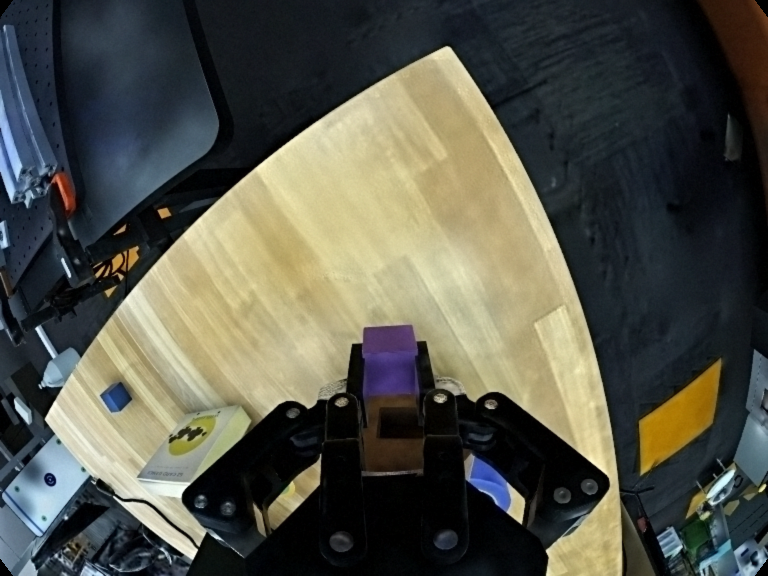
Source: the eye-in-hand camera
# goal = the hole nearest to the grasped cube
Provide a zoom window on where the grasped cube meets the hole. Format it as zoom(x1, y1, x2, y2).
zoom(300, 320, 460, 480)
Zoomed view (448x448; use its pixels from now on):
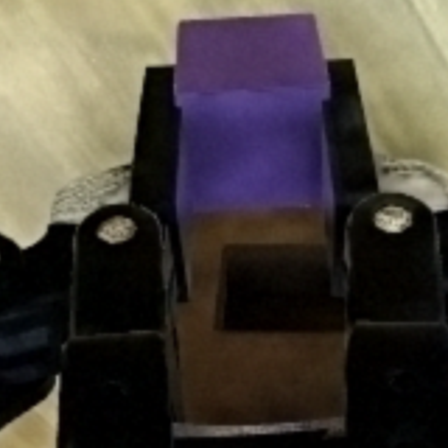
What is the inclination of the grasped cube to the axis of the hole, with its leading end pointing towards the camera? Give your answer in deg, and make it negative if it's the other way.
-2
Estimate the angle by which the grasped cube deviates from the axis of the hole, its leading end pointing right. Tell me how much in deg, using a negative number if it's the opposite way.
0
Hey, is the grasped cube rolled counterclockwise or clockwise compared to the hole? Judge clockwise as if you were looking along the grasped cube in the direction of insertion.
counterclockwise
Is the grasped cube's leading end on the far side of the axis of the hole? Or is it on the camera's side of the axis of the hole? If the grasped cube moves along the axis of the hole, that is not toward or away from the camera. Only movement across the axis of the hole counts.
camera's side
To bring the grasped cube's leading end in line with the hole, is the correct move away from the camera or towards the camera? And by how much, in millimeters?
away, 4.1 mm
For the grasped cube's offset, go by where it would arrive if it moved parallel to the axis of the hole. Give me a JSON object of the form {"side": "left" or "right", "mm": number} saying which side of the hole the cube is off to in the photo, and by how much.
{"side": "left", "mm": 4.6}
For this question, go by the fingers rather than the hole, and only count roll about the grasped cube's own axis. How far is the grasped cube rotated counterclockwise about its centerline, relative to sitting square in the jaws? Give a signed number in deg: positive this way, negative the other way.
+2
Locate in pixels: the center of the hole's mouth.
(282, 286)
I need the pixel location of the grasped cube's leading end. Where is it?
(255, 166)
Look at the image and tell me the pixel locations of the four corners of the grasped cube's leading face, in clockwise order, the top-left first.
(188, 130), (316, 123), (331, 205), (185, 214)
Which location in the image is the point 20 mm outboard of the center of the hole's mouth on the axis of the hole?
(281, 214)
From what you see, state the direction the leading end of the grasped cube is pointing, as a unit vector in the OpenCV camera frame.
[0.05, 0.93, 0.37]
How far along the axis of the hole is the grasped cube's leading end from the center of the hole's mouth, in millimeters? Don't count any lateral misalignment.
35.3 mm
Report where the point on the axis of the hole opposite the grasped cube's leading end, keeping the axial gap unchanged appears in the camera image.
(279, 153)
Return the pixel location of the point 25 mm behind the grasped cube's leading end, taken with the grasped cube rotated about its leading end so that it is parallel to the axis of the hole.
(250, 50)
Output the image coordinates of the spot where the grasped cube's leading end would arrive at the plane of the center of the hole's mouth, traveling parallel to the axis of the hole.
(261, 299)
